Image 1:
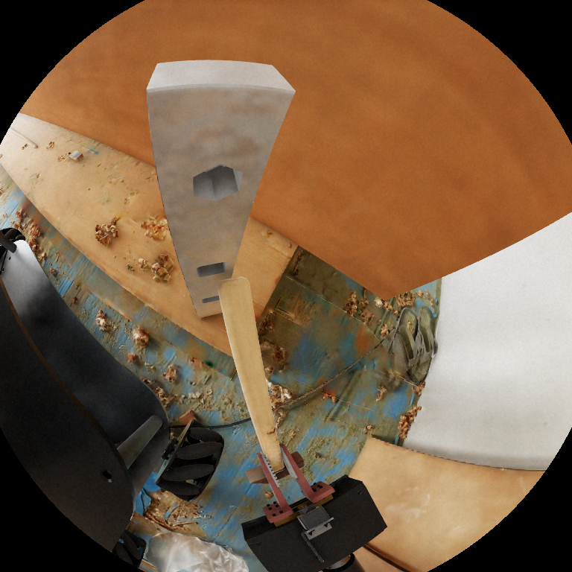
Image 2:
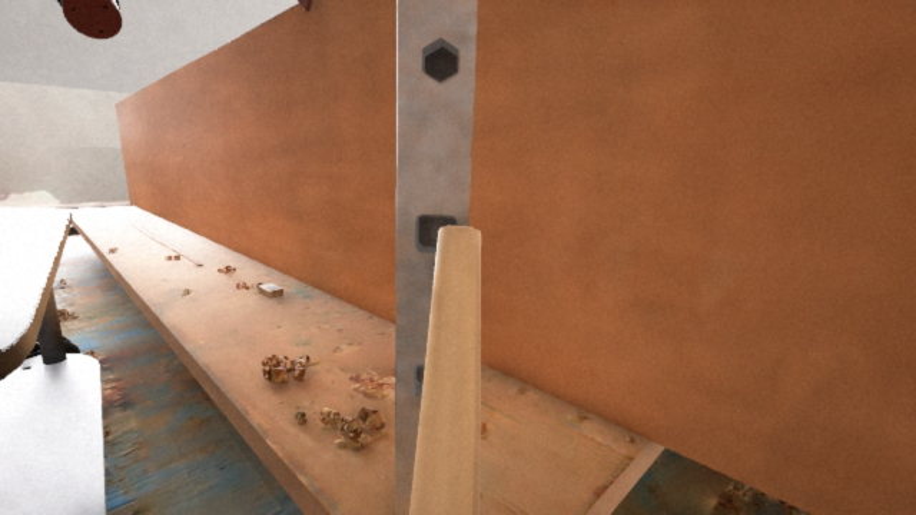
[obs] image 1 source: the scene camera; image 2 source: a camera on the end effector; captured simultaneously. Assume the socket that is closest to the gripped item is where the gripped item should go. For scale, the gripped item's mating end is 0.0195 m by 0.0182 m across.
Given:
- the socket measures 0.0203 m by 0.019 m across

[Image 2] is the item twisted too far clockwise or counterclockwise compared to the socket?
clockwise
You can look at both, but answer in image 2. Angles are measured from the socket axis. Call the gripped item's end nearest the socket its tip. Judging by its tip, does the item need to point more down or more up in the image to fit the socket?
down
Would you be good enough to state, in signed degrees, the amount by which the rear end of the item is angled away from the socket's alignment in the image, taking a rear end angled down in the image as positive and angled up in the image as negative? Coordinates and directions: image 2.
+28°
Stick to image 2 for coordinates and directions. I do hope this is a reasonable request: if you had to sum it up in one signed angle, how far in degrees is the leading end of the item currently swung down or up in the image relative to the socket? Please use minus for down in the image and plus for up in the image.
+28°
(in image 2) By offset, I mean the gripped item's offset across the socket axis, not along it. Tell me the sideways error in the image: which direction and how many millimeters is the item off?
Right, 11.5 mm
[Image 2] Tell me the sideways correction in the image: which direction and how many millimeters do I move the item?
Left, 11.5 mm
